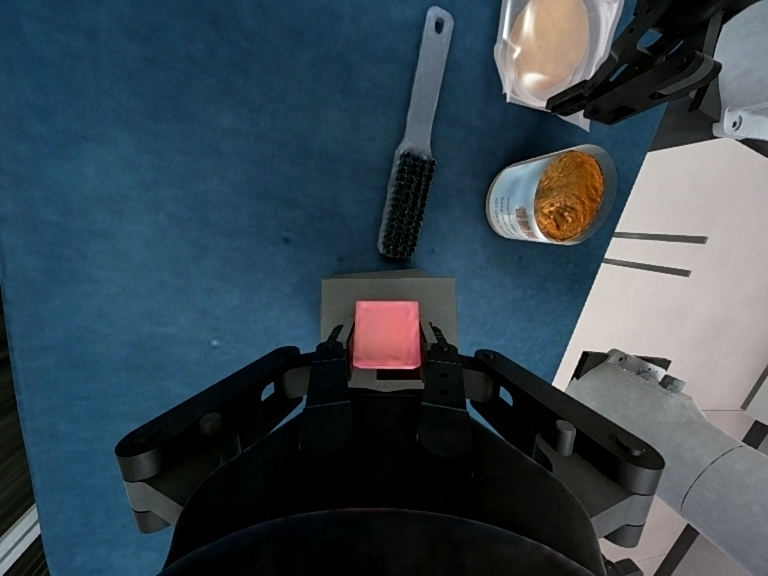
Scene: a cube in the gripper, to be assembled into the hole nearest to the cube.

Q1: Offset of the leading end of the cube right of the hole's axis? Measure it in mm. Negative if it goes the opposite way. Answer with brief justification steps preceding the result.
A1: Leading end at (386, 341), hole at (404, 350)
Gap along the axis ≈ 4.8 mm
Pushed straight in, it lands at (386, 340)
Its miss has a component of 17.5 px left
Scale that way ≈ 1.42 px/mm
Offset = 17.5 / 1.42 = 12.3 mm
Answer: -12.3
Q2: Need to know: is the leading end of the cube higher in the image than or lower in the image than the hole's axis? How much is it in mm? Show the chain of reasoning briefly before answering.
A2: Leading end at (386, 341), hole at (404, 350)
Gap along the axis ≈ 4.8 mm
Pushed straight in, it lands at (386, 340)
Its miss has a component of 9.7 px up in the image
Scale that way ≈ 1.45 px/mm
Offset = 9.7 / 1.45 = 6.7 mm
Answer: Higher, 6.7 mm
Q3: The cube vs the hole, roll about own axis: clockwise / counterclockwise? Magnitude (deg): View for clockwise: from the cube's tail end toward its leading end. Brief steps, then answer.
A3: Across its leading end, its midline runs from (360, 340) to (412, 341)
Matched to the hole, that would run from (360, 341) to (412, 341)
So it's rolled about 1° clockwise
Answer: Clockwise, 1°
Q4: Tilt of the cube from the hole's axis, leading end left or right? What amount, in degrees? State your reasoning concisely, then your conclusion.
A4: Leading end at (386, 341)
30 mm back along its center line: (386, 333)
If it were straight, that would be at (386, 345)
The difference has a component of 0.8 px right
At about 1.76 px/mm, that's 0.8 / 1.76 = 0.5 mm
Its tail end leans asin(0.5 / 30) = 1° that way, so its leading end points left
Answer: Left, 1°
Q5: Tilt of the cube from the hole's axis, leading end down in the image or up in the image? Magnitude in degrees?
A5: Down, 13°
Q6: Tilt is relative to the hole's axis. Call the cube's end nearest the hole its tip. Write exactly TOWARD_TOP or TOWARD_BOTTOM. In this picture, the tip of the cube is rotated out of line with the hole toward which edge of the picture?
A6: TOWARD_BOTTOM
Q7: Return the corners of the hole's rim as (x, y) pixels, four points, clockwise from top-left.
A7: (375, 321), (432, 321), (434, 379), (376, 380)
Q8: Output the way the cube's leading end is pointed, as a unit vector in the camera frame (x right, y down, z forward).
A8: [0.01, 0.35, 0.94]
